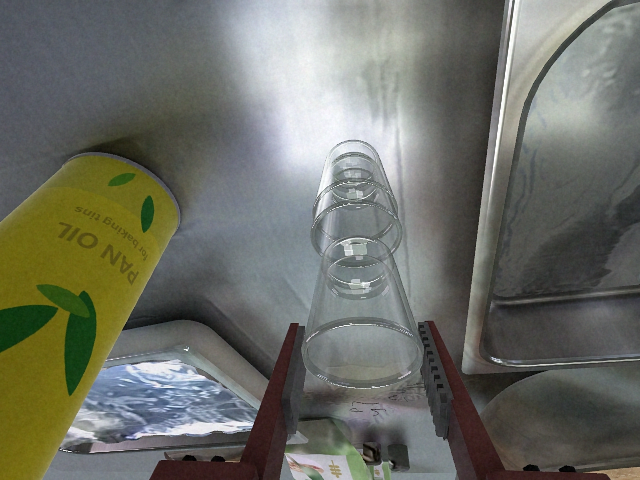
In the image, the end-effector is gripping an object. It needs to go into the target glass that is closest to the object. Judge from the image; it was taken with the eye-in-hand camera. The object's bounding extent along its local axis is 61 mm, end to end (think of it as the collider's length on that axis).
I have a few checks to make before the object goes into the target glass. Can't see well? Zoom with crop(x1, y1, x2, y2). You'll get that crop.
crop(220, 140, 520, 440)
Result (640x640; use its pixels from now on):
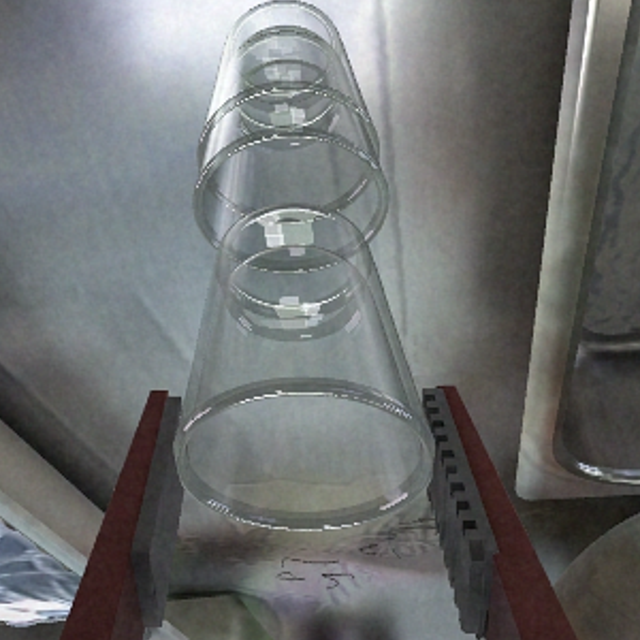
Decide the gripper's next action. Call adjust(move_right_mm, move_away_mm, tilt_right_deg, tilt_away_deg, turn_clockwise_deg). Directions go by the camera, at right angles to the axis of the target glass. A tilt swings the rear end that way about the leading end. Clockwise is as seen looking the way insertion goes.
adjust(0.0, -7.9, 0, 5, 0)
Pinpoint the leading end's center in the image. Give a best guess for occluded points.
[292, 259]
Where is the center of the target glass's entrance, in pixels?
[289, 211]
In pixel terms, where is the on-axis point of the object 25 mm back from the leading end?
[296, 332]
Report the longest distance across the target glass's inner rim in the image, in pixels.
182
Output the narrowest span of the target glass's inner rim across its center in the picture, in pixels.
130
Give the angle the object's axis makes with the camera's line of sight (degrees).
43
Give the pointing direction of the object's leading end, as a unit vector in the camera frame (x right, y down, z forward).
[0.05, -0.64, 0.77]
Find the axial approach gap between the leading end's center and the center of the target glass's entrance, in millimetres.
10.1
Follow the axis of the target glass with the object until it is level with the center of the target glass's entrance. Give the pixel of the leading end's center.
[290, 231]
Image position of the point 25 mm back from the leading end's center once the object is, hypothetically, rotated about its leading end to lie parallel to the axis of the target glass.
[295, 337]
